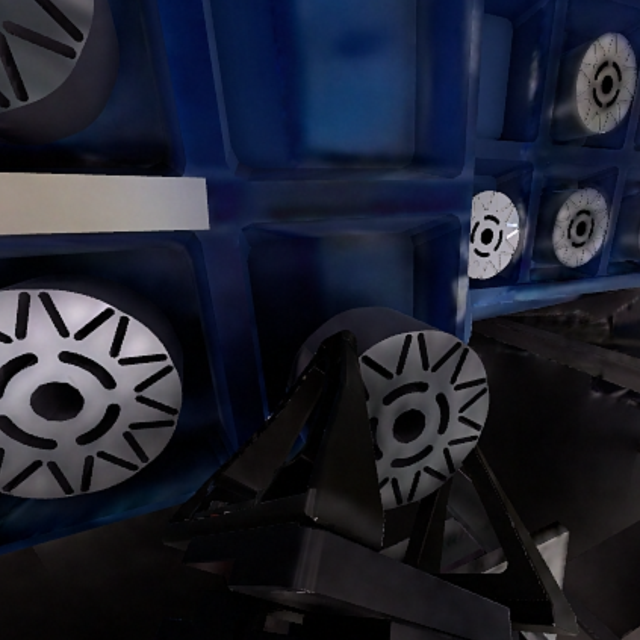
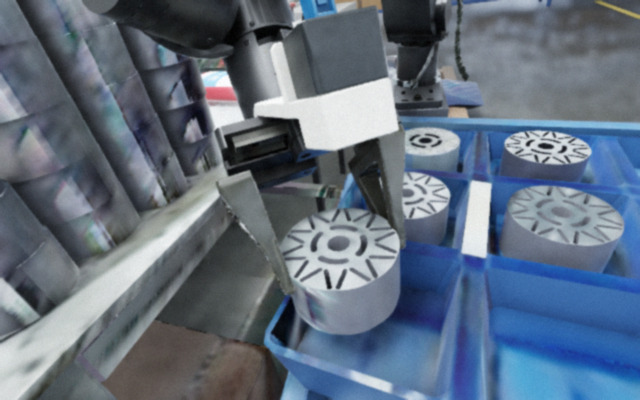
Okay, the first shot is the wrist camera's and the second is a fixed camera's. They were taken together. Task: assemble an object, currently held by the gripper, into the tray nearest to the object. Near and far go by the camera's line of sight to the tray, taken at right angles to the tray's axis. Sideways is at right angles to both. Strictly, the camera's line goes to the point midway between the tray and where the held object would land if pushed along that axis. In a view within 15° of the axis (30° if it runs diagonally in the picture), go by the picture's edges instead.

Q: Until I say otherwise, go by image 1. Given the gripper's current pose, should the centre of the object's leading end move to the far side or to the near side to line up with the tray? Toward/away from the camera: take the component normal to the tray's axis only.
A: near side
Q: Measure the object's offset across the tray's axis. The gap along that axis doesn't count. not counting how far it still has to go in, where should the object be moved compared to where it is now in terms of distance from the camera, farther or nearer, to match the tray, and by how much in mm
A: nearer, 11.7 mm
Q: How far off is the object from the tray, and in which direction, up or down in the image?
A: 15.5 mm down
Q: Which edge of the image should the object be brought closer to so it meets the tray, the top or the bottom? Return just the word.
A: top
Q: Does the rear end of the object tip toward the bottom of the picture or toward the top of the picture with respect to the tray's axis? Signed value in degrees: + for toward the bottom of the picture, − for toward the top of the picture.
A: 1
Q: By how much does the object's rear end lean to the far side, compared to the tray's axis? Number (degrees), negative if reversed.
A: 1
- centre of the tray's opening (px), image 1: (366, 343)
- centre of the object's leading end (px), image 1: (365, 384)
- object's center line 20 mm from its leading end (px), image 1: (384, 402)
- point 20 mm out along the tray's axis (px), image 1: (385, 356)
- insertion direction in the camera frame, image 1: [-0.39, -0.31, 0.87]
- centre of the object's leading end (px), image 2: (345, 286)
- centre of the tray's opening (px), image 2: (371, 298)
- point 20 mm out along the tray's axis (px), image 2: (370, 278)
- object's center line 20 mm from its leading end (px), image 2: (342, 266)
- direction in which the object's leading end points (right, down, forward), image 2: [0.14, 0.81, 0.56]
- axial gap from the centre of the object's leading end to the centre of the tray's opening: 3.1 mm
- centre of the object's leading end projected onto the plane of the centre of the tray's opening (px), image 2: (345, 289)
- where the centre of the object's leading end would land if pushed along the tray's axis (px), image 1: (362, 382)
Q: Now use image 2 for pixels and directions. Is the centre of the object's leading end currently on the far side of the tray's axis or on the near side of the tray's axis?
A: far side
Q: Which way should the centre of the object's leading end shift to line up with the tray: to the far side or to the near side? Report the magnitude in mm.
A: near side, 9.5 mm
